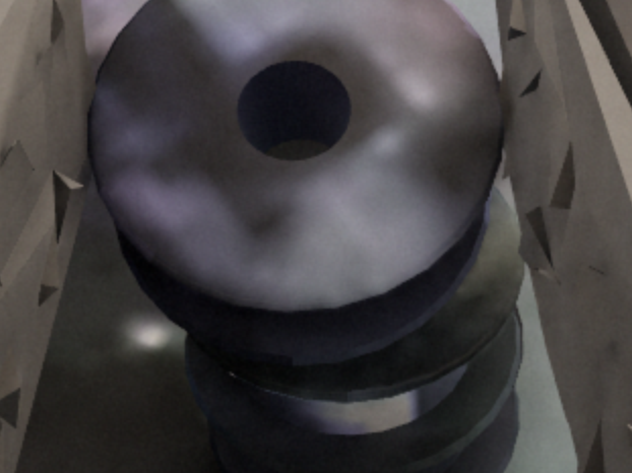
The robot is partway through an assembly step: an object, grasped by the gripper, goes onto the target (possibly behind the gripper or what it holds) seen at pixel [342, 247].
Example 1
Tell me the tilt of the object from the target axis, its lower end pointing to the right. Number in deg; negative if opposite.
-0.9
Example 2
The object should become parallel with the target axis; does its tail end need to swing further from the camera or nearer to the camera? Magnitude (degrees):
18.9 deg further
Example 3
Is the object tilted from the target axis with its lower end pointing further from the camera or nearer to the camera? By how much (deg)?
18.9 deg further
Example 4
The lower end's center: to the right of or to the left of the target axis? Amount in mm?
2.2 mm left
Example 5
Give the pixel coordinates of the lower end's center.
(300, 184)
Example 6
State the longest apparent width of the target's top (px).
359
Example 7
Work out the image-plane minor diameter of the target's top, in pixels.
270
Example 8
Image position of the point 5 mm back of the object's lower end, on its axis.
(296, 145)
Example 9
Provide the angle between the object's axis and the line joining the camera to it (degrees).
26.0
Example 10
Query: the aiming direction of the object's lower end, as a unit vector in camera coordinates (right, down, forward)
[0.06, 0.50, 0.86]
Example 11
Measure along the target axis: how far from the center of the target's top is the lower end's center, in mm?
6.1 mm
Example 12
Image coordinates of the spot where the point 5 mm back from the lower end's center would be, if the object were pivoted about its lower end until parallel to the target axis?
(293, 121)
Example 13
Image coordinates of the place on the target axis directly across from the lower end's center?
(337, 177)
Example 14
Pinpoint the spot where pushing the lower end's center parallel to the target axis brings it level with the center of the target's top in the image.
(308, 255)
